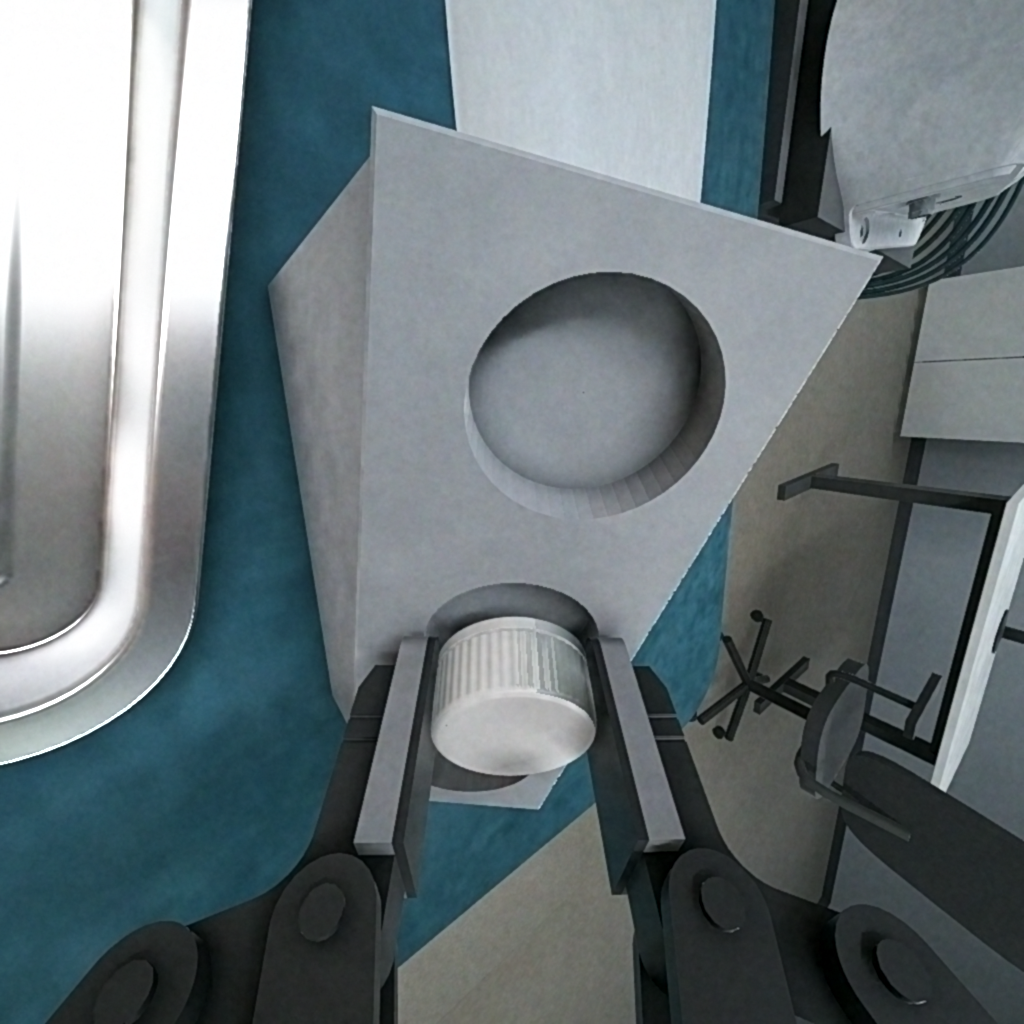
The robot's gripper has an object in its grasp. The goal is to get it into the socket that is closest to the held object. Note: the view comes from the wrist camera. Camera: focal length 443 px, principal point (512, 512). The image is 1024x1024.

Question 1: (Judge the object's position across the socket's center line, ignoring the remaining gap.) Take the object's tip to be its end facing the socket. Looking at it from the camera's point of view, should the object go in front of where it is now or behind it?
front

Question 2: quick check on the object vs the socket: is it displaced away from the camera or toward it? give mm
away from the camera, 3 mm
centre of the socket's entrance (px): (511, 645)
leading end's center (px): (512, 665)
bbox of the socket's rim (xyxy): [423, 583, 599, 694]
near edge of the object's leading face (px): (511, 615)
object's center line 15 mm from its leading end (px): (513, 733)
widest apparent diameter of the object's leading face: 148 px
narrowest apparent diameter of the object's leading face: 90 px
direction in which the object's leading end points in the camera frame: [-0.02, -0.59, 0.81]
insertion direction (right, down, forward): [-0.01, -0.59, 0.81]
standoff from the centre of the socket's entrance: 3 mm
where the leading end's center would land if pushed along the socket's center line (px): (511, 654)
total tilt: 1°
